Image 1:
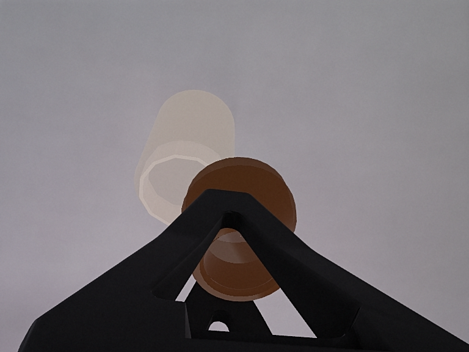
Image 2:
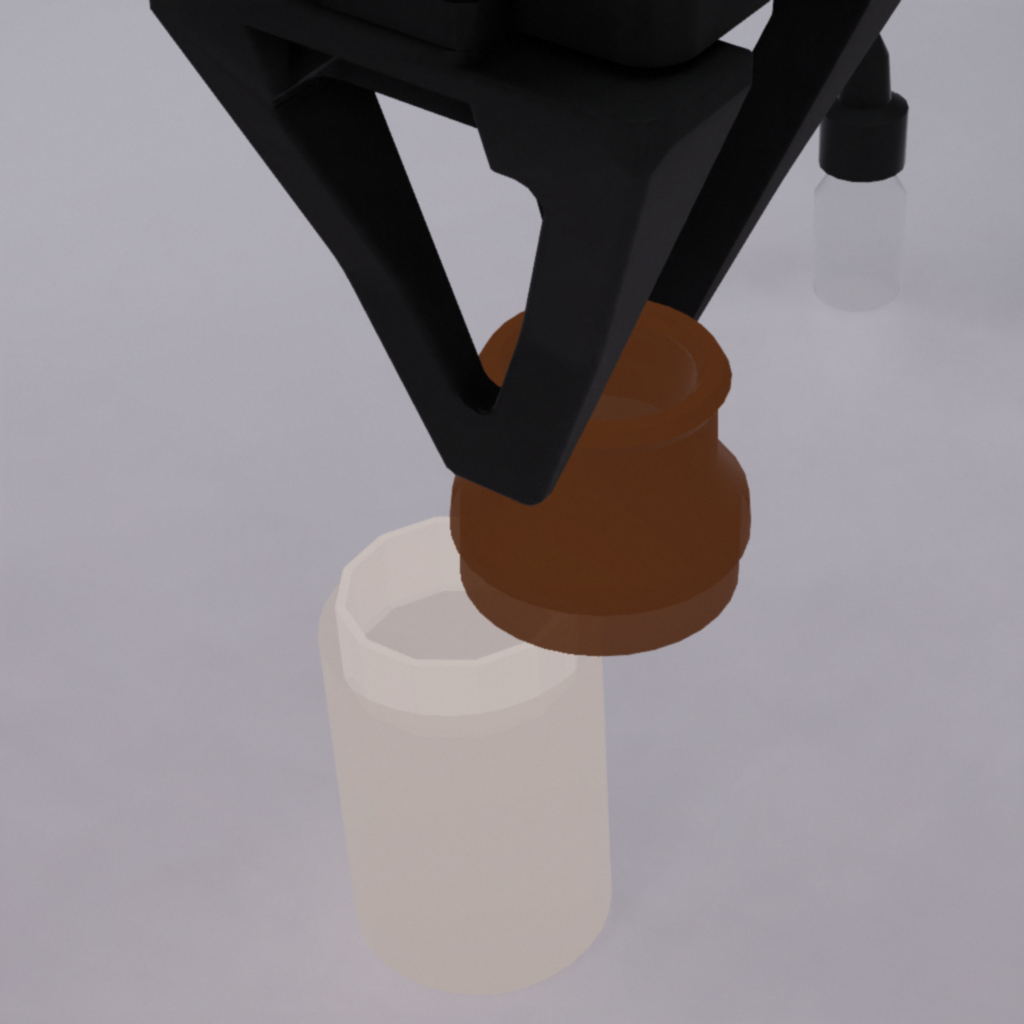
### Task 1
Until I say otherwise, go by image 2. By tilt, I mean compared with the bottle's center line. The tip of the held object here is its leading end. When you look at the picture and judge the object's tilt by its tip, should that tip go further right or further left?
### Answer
The tip should go further right.
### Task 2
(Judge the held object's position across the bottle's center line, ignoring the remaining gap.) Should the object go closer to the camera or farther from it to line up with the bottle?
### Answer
Farther
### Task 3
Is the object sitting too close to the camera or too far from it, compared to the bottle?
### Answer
Too close
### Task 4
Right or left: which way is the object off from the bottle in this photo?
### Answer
It's off to the right.
